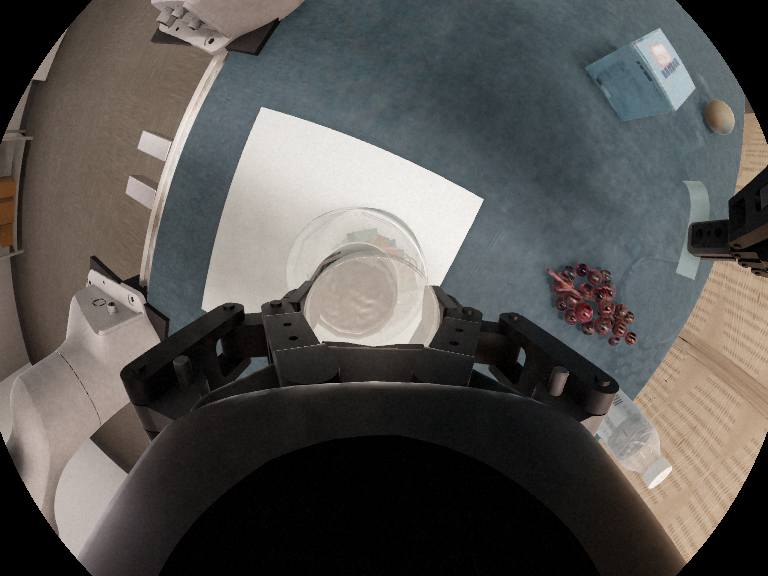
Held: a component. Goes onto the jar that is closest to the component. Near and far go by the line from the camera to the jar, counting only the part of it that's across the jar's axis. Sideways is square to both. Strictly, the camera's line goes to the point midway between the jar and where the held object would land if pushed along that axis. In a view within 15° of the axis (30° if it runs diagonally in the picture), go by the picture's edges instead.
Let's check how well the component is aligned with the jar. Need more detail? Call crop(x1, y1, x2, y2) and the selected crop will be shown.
crop(300, 210, 540, 450)
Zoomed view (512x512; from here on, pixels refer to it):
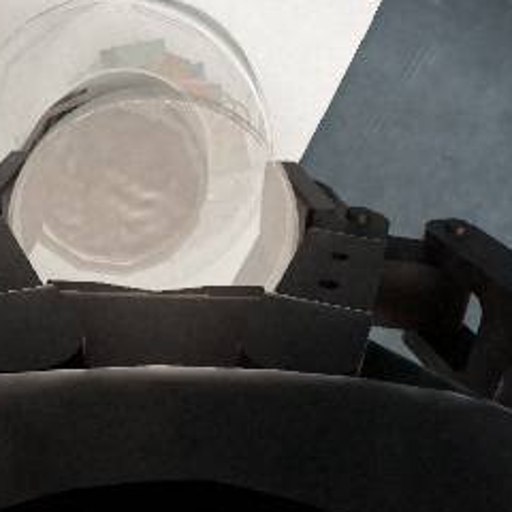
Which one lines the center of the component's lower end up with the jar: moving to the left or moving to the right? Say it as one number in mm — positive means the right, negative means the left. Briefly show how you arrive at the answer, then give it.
Leading end at x=152, y=226, jar at x=107, y=189
Gap along the axis ≈ 33.6 mm
Pushed straight on, it lands at x=165, y=175
Its miss has a component of 49.2 px to the right
Scale that way ≈ 3.79 px/mm
Offset = 49.2 / 3.79 = 13.0 mm
Final answer: -13.0
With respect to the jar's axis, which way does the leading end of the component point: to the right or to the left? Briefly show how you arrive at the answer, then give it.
Leading end at x=152, y=226
10 mm back along its center line: x=152, y=245
If it were straight, that would be at x=148, y=246
The difference has a component of 4.4 px to the right
At about 5.16 px/mm, that's 4.4 / 5.16 = 0.9 mm
Its tail end leans asin(0.9 / 10) = 5° that way, so its leading end points to the left
Final answer: Left
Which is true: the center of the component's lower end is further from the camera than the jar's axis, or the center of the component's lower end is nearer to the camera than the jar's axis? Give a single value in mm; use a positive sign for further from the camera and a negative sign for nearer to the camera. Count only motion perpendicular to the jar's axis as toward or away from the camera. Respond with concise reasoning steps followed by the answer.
Leading end at x=152, y=226, jar at x=107, y=189
Gap along the axis ≈ 33.6 mm
Pushed straight on, it lands at x=165, y=175
Its miss has a component of 33.6 px nearer to the camera
Scale that way ≈ 3.56 px/mm
Offset = 33.6 / 3.56 = 9.4 mm
Final answer: -9.4
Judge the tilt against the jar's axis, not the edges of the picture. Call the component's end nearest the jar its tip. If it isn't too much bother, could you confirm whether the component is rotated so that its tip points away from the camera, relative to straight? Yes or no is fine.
Yes
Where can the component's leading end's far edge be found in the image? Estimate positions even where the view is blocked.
x=109, y=336
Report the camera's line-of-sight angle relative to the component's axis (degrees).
23°
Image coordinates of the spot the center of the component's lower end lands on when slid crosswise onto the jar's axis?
x=81, y=242
